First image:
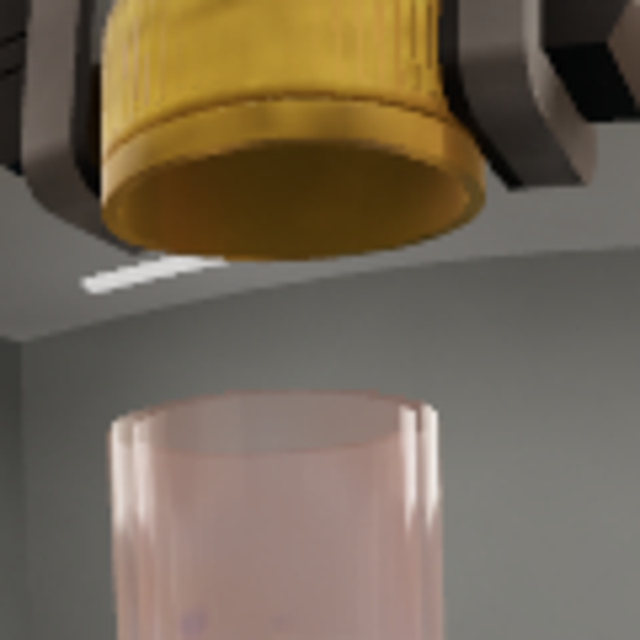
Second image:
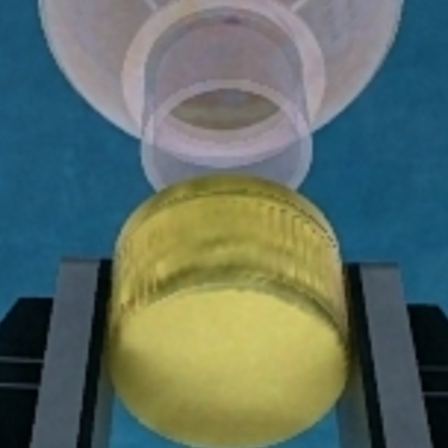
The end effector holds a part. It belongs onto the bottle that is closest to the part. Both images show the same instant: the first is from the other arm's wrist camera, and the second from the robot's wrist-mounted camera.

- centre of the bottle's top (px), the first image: [273, 423]
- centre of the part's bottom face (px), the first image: [293, 206]
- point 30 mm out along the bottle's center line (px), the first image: [267, 98]
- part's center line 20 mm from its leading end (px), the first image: [289, 14]
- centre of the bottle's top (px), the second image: [226, 152]
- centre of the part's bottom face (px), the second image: [226, 266]
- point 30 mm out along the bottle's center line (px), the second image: [228, 286]
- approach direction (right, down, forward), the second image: [0.02, -0.56, 0.83]
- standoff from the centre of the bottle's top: 20.9 mm
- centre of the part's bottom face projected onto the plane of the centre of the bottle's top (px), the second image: [224, 176]
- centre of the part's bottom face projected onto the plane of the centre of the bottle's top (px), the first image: [297, 432]
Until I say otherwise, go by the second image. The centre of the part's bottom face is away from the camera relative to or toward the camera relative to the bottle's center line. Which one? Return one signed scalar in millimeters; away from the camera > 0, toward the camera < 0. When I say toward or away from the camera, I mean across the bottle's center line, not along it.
4.3
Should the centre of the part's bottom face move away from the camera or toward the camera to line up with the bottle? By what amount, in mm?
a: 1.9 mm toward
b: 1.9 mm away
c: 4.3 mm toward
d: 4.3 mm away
c
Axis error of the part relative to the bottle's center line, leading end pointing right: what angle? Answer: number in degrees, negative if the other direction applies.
0
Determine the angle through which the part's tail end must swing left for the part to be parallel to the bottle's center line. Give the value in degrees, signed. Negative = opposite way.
0
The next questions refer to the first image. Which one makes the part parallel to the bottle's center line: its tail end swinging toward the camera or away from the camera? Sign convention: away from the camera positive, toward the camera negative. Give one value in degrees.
0
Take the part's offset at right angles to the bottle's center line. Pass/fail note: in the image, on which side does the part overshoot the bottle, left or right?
Right
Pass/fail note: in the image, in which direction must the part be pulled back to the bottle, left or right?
Left
